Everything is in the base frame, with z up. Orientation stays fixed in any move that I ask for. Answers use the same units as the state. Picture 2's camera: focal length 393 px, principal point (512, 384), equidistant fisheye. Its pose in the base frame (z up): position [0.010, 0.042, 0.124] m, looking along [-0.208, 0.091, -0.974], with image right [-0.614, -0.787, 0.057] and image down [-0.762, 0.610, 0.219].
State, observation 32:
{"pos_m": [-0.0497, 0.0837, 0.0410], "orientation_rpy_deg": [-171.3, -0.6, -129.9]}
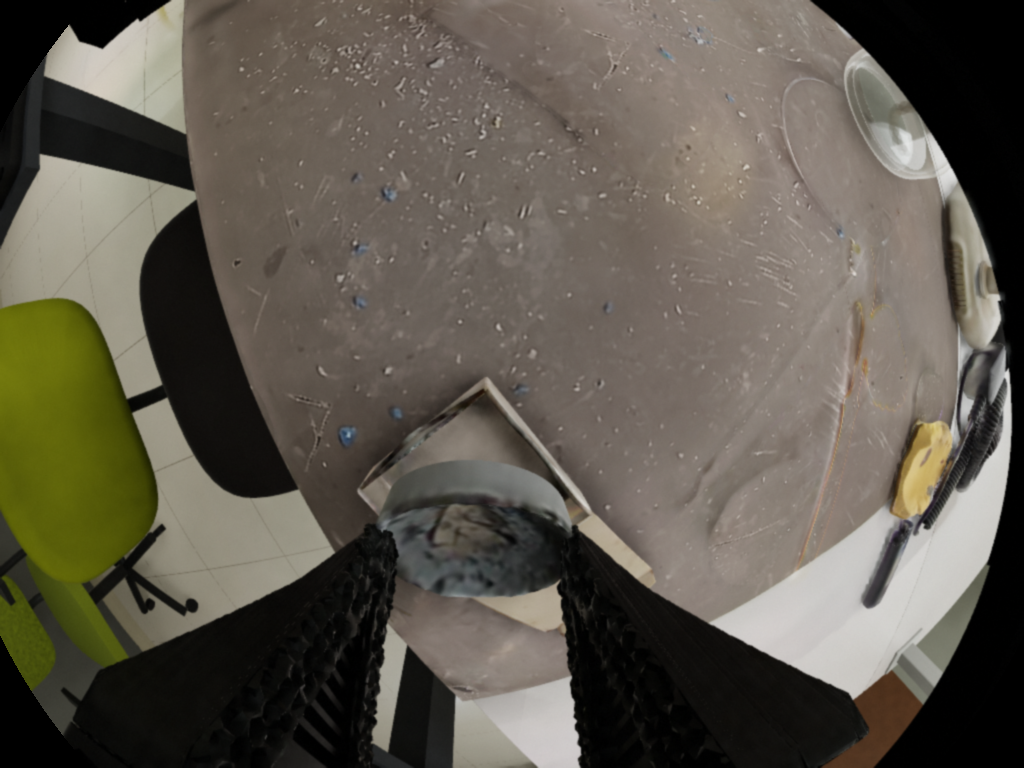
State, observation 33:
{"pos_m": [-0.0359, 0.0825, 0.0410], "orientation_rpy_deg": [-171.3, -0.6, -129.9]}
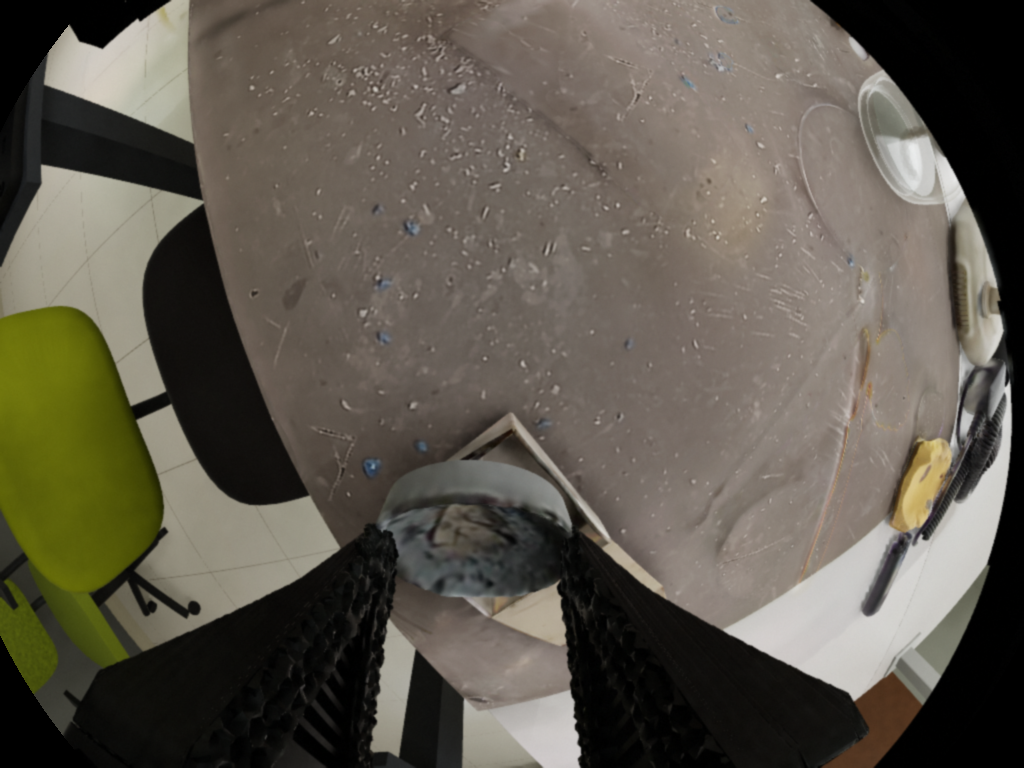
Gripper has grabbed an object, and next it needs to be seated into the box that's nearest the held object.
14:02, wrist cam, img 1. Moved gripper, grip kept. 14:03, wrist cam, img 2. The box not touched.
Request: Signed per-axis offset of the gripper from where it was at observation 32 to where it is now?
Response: [0.0138, -0.0012, 0.0000]
